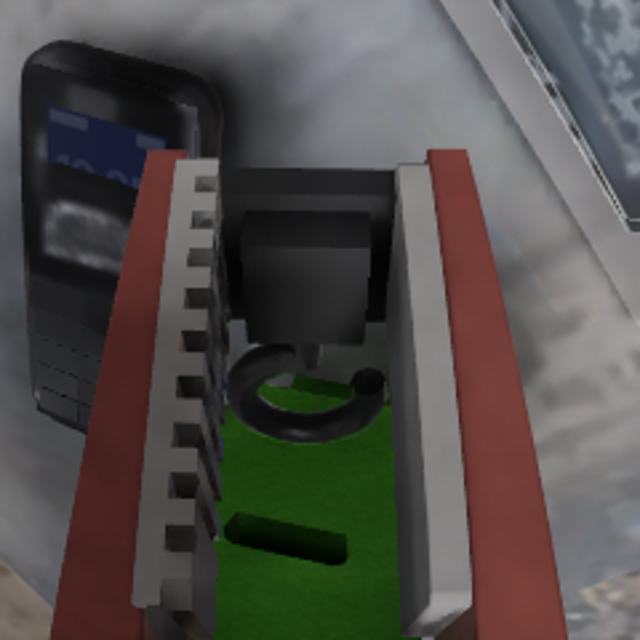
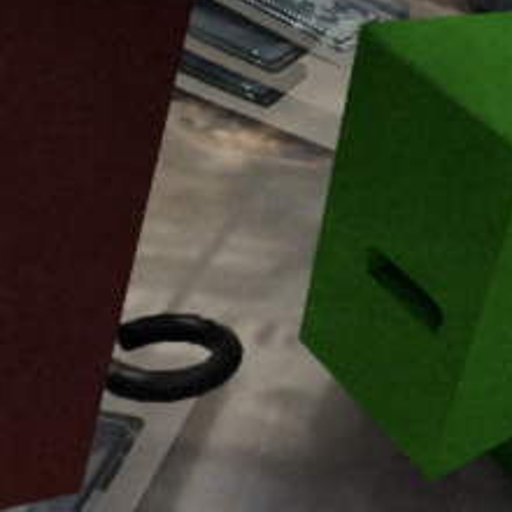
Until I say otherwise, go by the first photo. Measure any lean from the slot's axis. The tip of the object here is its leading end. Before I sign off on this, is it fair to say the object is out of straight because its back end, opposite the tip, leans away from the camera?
No

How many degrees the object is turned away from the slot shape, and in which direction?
12.7° counterclockwise

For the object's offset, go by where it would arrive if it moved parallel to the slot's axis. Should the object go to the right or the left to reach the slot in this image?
The left

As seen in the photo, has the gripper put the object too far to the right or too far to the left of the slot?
It has put it too far to the right.
